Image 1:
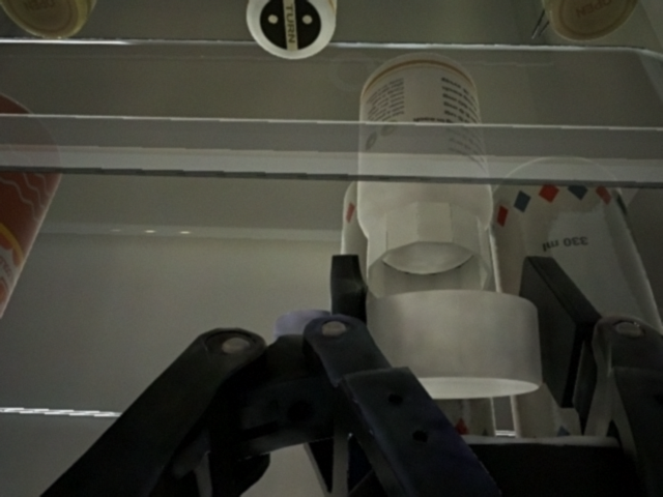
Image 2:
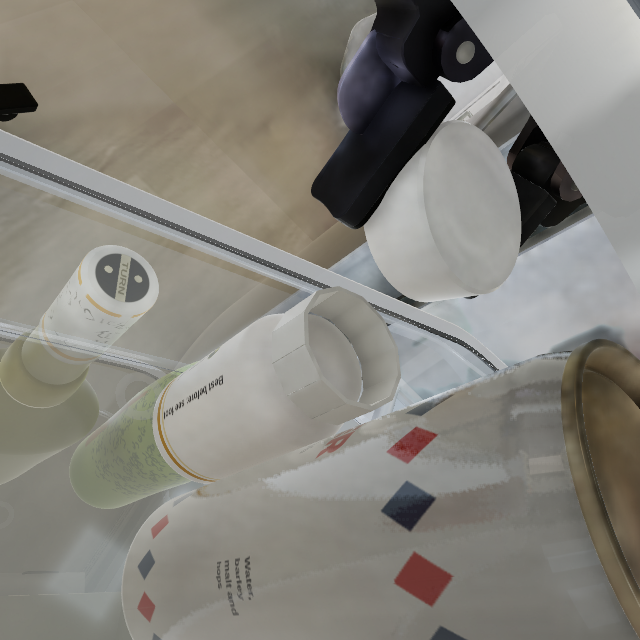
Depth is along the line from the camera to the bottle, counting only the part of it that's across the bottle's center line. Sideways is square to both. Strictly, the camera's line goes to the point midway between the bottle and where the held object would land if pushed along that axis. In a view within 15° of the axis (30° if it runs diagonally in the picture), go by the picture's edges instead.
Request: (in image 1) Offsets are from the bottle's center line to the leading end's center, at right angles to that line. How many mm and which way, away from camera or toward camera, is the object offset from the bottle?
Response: 26.0 mm toward the camera.

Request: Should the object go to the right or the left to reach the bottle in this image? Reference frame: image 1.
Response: The left

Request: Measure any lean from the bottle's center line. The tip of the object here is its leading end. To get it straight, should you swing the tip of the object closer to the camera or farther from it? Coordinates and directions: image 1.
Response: farther

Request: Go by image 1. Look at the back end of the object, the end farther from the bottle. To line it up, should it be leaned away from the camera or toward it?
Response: Toward it
